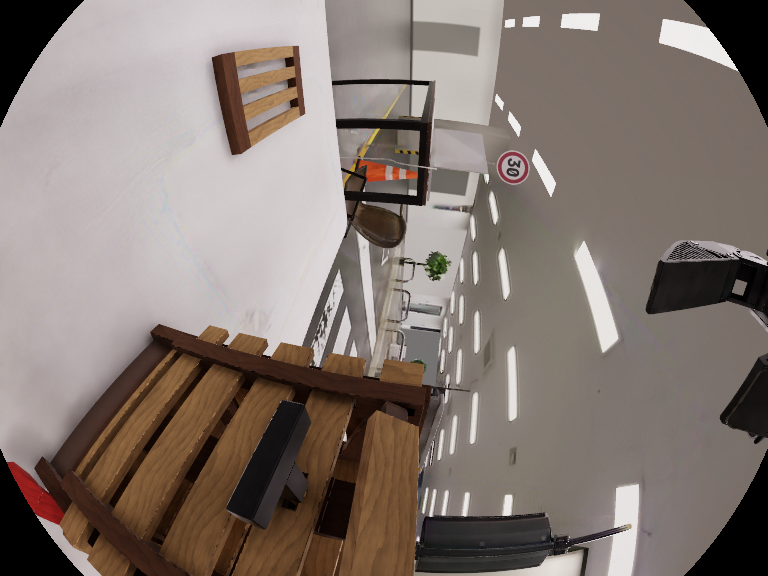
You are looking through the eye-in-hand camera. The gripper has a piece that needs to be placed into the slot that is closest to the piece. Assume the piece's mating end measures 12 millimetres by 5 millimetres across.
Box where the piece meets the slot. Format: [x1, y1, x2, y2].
[320, 370, 450, 500]
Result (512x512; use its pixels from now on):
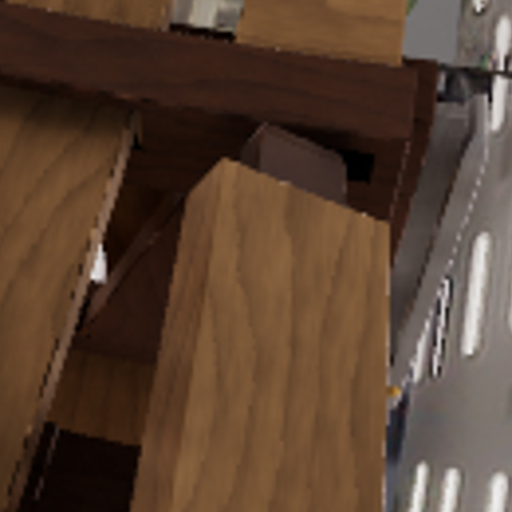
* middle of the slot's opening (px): (309, 160)
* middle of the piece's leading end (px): (295, 144)
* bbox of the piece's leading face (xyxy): [245, 117, 345, 170]
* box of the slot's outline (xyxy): [250, 138, 370, 181]
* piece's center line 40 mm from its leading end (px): (267, 438)
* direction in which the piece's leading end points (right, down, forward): [0.10, -0.43, 0.90]
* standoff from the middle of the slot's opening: 1.0 mm
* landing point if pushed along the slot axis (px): (297, 138)
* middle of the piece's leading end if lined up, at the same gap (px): (308, 167)
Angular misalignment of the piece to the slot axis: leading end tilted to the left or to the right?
left
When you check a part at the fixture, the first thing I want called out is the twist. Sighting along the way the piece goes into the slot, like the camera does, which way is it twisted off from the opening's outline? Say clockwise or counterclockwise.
clockwise
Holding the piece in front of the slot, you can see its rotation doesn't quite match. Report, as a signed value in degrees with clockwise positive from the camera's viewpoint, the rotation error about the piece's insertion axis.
+26 degrees
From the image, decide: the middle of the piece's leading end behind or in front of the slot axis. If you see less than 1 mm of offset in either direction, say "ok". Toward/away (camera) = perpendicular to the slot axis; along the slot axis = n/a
in front
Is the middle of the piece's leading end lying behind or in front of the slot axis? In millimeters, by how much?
in front, 4.4 mm
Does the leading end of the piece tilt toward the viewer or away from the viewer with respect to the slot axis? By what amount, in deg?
away, 5 deg
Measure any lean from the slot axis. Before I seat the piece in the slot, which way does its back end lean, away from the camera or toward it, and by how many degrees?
Toward the camera, by 5 degrees.
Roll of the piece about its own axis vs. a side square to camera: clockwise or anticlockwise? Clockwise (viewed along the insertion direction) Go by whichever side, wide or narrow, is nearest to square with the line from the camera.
clockwise
